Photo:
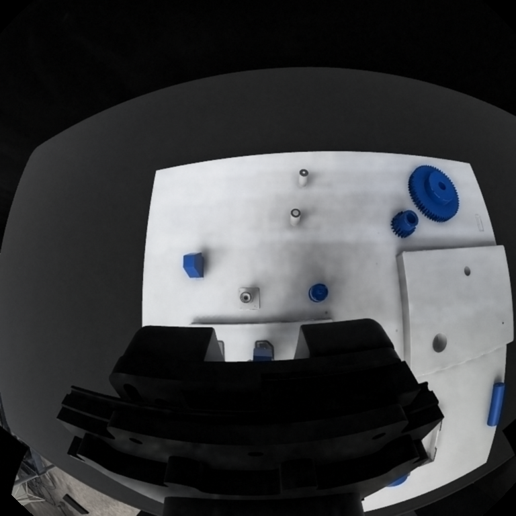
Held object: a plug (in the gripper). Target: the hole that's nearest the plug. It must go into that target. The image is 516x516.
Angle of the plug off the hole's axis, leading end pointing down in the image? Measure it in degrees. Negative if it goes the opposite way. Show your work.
Leading end at [261, 357]
10 mm back along its center line: [261, 362]
If it were straight, that would be at [259, 359]
The difference has a component of 2.2 px down in the image
At about 1.33 px/mm, that's 2.2 / 1.33 = 1.7 mm
Its rear end leans asin(1.7 / 10) = 10° that way, so its leading end points up in the image
So: -10

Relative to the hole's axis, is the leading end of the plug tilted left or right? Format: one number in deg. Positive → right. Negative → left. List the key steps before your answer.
Leading end at [261, 357]
10 mm back along its center line: [261, 362]
If it were straight, that would be at [259, 359]
The difference has a component of 1.4 px right
At about 1.39 px/mm, that's 1.4 / 1.39 = 1.0 mm
Its rear end leans asin(1.0 / 10) = 6° that way, so its leading end points left
So: -6

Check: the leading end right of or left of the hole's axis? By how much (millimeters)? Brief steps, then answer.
Leading end at [261, 357], hole at [264, 354]
Gap along the axis ≈ 2.5 mm
Pushed straight in, it lands at [261, 356]
Its miss has a component of 2.7 px left
Scale that way ≈ 1.3 px/mm
Offset = 2.7 / 1.3 = 2.1 mm
So: Left, 2.1 mm

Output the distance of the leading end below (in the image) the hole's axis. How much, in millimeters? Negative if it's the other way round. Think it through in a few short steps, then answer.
Leading end at [261, 357], hole at [264, 354]
Gap along the axis ≈ 2.5 mm
Pushed straight in, it lands at [261, 356]
Its miss has a component of 1.9 px down in the image
Scale that way ≈ 1.25 px/mm
Offset = 1.9 / 1.25 = 1.5 mm
So: 1.5
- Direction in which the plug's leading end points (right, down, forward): [0.00, 0.07, 1.00]
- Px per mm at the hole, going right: 1.3
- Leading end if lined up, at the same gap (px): [263, 355]
